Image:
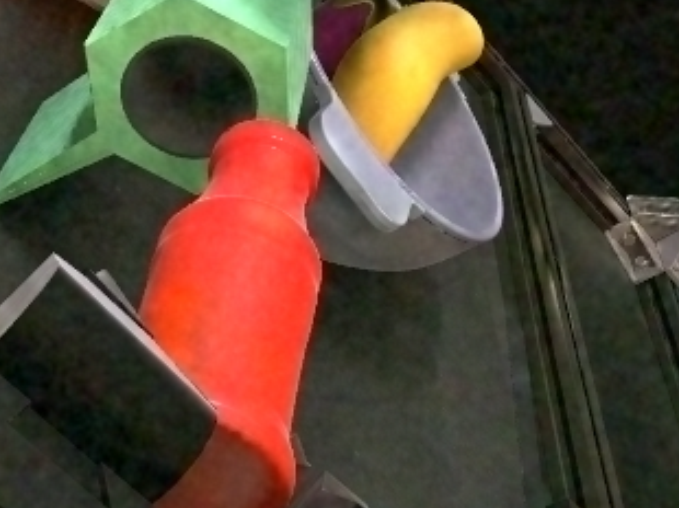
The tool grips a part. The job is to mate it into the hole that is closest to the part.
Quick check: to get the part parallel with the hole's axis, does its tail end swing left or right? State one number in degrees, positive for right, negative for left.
1

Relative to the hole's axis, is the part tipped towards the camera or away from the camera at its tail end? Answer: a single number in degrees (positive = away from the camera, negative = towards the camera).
6

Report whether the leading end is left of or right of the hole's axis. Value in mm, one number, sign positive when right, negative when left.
19.0

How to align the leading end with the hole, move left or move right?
left

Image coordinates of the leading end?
(266, 161)

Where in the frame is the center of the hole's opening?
(188, 99)

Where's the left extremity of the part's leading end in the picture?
(214, 144)

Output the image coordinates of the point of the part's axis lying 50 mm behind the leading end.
(215, 346)

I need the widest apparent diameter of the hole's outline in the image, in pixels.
129 px

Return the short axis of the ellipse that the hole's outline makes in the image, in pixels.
111 px

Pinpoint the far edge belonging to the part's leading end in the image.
(252, 200)

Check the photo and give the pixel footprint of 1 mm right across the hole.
4.7

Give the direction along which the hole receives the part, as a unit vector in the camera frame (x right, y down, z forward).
[0.20, -0.56, 0.81]

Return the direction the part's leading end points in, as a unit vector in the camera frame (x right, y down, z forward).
[0.23, -0.63, 0.74]

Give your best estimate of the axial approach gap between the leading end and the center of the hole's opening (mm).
19.7 mm

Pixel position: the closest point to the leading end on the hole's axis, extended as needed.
(169, 146)

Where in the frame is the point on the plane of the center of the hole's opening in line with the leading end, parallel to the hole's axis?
(278, 112)

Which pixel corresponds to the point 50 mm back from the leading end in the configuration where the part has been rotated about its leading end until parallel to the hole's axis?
(226, 327)
